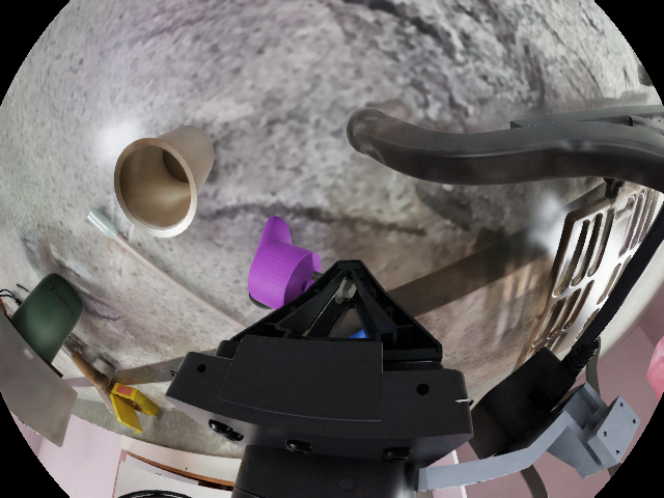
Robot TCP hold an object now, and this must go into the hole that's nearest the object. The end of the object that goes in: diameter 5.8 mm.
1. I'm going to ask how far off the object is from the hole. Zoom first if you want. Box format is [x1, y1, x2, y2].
[270, 210, 380, 320]
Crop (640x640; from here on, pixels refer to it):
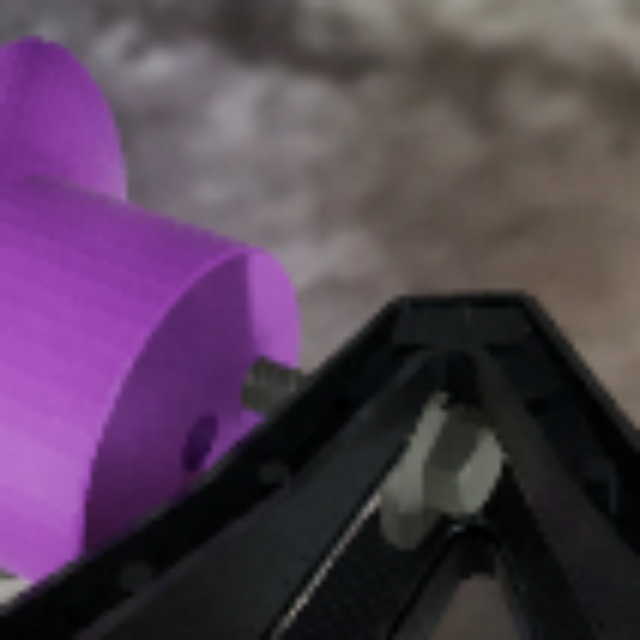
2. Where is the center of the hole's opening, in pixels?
(200, 442)
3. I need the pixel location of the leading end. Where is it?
(250, 380)
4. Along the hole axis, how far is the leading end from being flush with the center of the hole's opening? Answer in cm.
0.3 cm
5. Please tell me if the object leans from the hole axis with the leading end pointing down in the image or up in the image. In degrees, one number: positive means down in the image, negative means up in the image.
0
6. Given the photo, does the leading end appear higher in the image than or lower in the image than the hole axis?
Higher
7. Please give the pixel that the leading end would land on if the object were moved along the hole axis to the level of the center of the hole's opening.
(227, 371)
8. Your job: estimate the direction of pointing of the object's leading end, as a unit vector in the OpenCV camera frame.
[-0.85, -0.27, 0.45]
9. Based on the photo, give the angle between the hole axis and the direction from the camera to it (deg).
65
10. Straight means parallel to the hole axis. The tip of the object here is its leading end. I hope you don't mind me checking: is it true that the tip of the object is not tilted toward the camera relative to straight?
Yes
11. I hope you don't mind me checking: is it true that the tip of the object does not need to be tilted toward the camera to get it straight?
No
